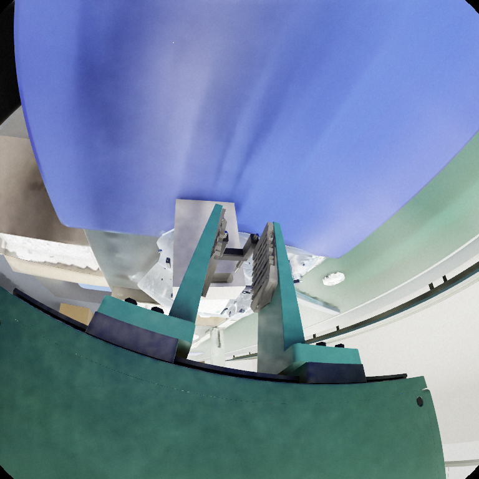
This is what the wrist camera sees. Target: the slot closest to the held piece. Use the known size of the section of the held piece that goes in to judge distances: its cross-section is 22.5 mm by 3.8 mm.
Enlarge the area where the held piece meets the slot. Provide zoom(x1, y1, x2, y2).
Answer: zoom(180, 220, 280, 320)
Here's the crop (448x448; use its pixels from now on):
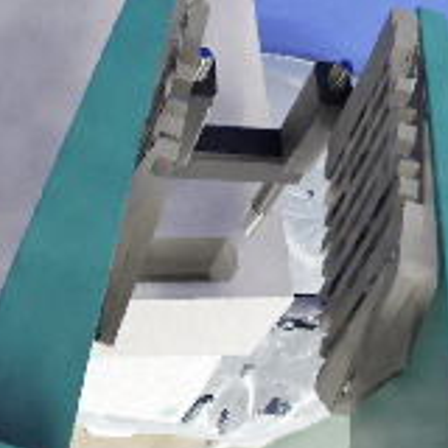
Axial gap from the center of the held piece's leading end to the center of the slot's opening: 0.016 m
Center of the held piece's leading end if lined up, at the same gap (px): [179, 222]
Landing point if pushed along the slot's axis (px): [177, 263]
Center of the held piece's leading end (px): [194, 226]
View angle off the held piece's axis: 28 degrees

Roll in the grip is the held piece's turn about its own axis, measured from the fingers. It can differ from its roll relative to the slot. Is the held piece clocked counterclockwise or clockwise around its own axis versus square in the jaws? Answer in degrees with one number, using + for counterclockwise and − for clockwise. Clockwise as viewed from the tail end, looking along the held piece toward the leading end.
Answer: 14
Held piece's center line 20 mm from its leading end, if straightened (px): [220, 171]

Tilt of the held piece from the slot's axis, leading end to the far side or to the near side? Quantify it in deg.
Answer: 1 degree to the near side
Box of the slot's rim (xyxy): [87, 236, 238, 282]

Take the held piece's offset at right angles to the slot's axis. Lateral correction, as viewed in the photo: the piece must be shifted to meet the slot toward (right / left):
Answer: Left

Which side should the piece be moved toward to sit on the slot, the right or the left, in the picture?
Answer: left
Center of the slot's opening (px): [163, 259]
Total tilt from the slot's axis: 2 degrees
